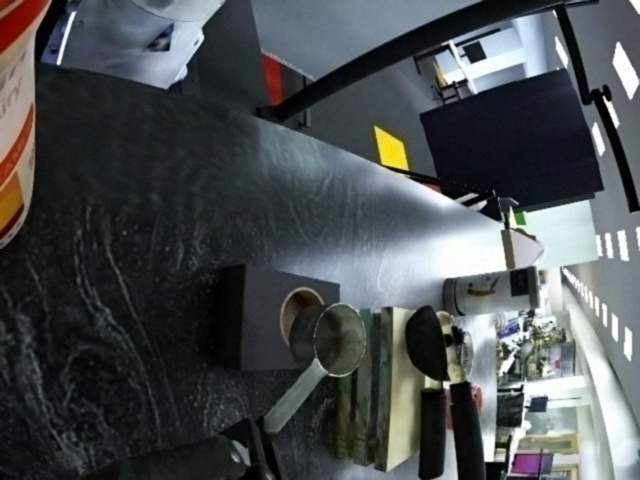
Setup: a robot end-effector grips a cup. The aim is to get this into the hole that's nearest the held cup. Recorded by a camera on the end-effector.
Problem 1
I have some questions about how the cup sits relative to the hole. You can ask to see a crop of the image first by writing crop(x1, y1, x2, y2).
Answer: crop(170, 170, 400, 400)
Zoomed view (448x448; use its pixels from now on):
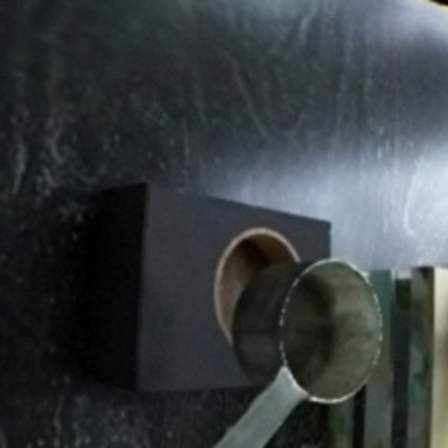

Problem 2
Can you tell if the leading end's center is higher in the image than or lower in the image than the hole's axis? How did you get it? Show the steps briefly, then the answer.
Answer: Leading end at (280,329), hole at (263,293)
Gap along the axis ≈ 29.7 mm
Pushed straight in, it lands at (218,325)
Its miss has a component of 33.6 px down in the image
Scale that way ≈ 2.71 px/mm
Offset = 33.6 / 2.71 = 12.4 mm
Final answer: Lower

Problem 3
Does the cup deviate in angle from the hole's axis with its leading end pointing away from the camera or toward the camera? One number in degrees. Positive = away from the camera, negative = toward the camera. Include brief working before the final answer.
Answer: If it were straight, the cup would be seen about 48° from end-on
It's seen about 41° from end-on
Its rear end leans 48 - 41 = 7° toward the camera, so its leading end points away from the camera
Final answer: 7

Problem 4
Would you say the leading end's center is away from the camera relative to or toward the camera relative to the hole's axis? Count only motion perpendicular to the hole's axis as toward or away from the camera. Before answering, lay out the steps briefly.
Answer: Leading end at (280,329), hole at (263,293)
Gap along the axis ≈ 29.7 mm
Pushed straight in, it lands at (218,325)
Its miss has a component of 44.4 px toward the camera
Scale that way ≈ 1.97 px/mm
Offset = 44.4 / 1.97 = 22.5 mm
Final answer: Toward
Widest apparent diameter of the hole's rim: 119 px
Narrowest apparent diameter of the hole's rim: 84 px
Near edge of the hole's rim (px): (218,290)
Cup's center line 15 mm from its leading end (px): (313,330)
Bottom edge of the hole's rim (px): (262,352)
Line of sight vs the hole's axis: 46°
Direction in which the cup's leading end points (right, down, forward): [-0.67, 0.21, 0.72]
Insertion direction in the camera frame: [-0.75, 0.17, 0.64]
